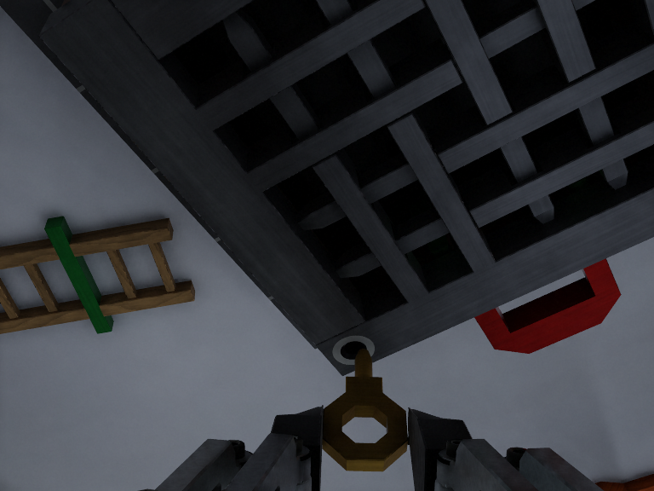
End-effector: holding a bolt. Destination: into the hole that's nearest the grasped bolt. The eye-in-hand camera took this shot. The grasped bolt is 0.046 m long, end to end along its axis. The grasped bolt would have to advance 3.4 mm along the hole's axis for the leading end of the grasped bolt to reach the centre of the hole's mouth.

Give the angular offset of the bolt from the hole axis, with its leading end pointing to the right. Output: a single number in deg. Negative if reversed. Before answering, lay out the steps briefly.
Leading end at (363, 351)
30 mm back along its center line: (364, 423)
If it were straight, that would be at (375, 422)
The difference has a component of 11.4 px to the left
At about 3.18 px/mm, that's 11.4 / 3.18 = 3.6 mm
Its back end leans asin(3.6 / 30) = 7° that way, so its leading end points to the right
So: +7
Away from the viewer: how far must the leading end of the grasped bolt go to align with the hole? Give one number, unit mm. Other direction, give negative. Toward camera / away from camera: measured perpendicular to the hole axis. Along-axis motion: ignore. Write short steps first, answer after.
Leading end at (363, 351), hole at (353, 350)
Gap along the axis ≈ 3.4 mm
Pushed straight in, it lands at (362, 344)
Its miss has a component of 4.4 px toward the viewer
Scale that way ≈ 1.94 px/mm
Offset = 4.4 / 1.94 = 2.3 mm
So: +2.3
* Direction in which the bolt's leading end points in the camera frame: [0.03, -0.63, 0.77]
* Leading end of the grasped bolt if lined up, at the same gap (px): (354, 357)
